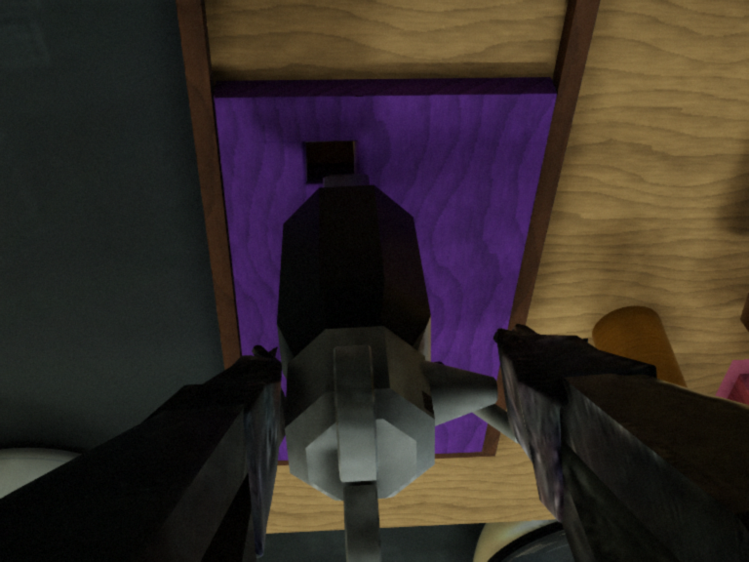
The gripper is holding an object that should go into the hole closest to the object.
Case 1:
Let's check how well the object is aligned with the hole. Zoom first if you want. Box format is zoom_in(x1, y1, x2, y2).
zoom_in(220, 100, 430, 310)
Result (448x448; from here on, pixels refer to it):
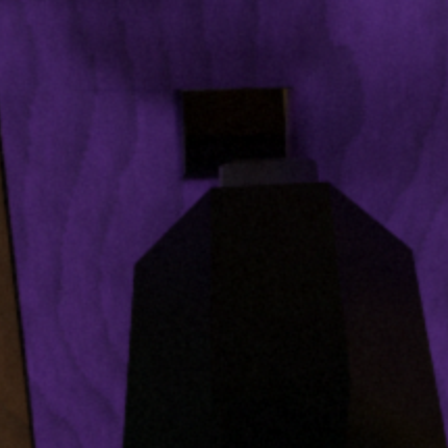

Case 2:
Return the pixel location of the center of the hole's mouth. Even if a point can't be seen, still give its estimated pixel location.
(236, 137)

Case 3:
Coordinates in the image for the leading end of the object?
(269, 187)

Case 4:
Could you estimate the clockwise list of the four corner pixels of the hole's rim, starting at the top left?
(179, 93), (293, 91), (290, 179), (181, 181)

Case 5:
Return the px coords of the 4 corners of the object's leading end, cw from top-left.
(228, 155), (306, 151), (309, 219), (233, 223)

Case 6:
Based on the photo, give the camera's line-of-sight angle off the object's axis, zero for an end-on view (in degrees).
27.5 degrees

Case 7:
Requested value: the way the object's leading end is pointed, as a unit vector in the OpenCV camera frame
[-0.05, -0.55, 0.83]

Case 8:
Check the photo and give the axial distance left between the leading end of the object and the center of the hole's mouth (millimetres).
3 mm

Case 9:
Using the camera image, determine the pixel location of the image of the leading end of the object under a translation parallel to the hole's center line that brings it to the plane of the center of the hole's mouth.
(267, 167)

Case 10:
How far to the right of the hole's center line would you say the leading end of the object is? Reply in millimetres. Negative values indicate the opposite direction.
3

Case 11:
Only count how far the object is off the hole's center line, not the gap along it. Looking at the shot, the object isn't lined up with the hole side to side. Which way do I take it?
Left

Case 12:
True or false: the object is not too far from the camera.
False

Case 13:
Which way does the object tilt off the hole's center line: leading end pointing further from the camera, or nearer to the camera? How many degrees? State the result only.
Further, 12.2 degrees

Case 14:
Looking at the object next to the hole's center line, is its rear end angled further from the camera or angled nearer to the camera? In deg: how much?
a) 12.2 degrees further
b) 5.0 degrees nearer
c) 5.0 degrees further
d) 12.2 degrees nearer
d
